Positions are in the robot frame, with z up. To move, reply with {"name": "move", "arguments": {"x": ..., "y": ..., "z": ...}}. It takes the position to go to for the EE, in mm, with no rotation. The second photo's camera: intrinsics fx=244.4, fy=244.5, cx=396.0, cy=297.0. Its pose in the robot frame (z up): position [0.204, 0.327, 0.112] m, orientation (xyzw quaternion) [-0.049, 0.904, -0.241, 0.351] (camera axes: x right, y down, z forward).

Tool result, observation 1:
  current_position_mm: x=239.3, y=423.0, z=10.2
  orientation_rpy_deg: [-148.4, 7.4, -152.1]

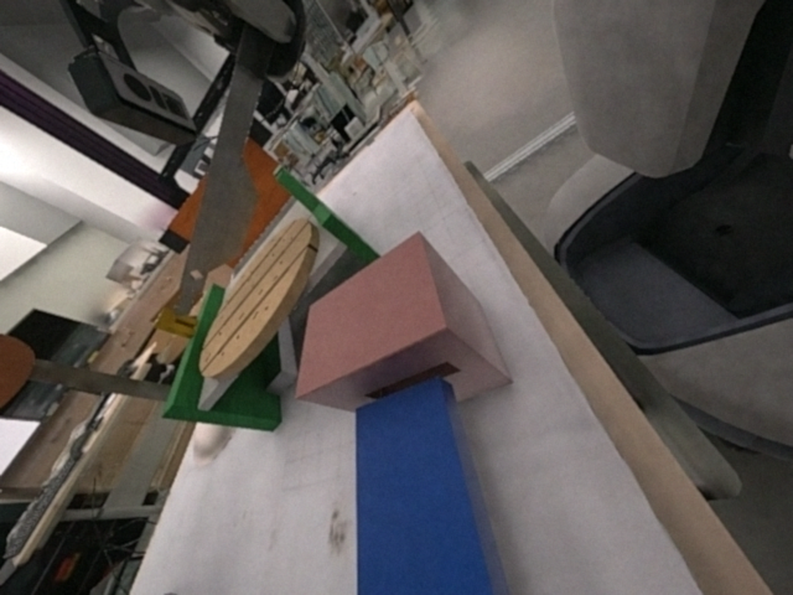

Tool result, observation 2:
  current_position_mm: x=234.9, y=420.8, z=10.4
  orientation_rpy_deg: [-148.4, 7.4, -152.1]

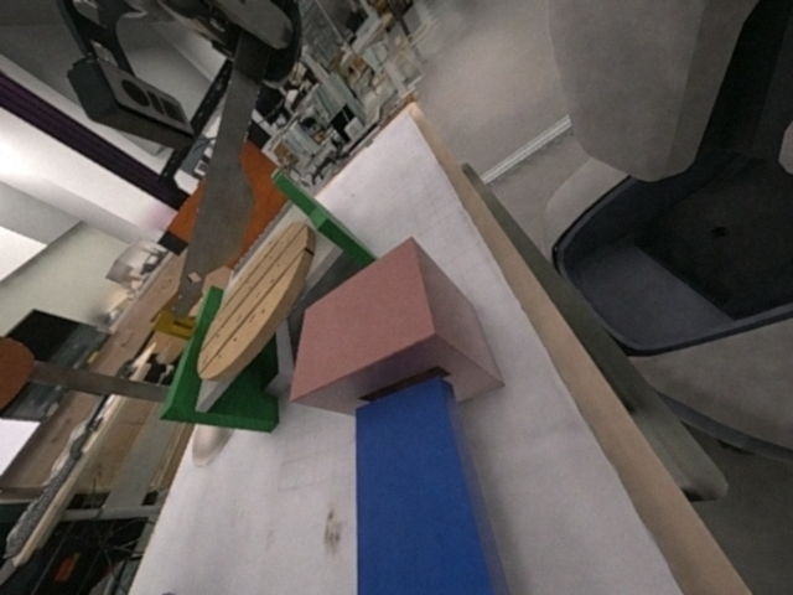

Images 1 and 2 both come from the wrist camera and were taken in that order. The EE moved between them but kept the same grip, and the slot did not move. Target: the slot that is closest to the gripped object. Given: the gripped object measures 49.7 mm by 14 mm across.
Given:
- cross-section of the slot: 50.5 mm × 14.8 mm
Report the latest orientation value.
[-148.4, 7.4, -152.1]
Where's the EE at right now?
x=234.9, y=420.8, z=10.4
